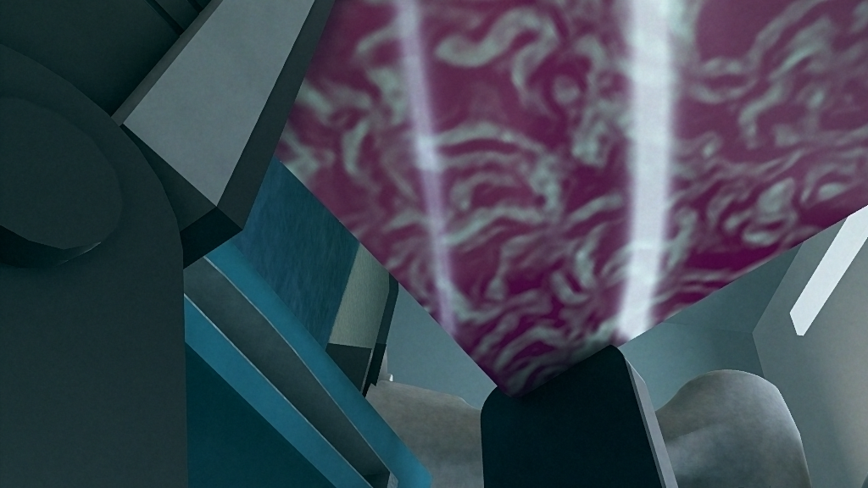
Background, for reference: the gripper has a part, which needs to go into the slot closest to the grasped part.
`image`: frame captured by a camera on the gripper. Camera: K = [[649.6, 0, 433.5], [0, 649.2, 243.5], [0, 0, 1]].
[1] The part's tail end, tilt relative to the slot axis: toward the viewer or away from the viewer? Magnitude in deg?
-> Away, 6.6 degrees

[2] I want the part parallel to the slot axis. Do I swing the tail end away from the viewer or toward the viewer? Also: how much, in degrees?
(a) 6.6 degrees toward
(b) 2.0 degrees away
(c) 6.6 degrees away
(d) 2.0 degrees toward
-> a

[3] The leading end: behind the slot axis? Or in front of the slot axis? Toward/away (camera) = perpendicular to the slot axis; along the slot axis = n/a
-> Behind

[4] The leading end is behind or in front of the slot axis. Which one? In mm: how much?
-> Behind, 7.3 mm
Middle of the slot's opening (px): (263, 344)
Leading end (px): (390, 274)
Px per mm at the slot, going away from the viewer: 5.7
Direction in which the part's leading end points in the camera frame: [-0.81, 0.53, 0.25]
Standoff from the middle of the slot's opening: 14.4 mm
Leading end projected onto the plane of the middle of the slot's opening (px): (292, 299)
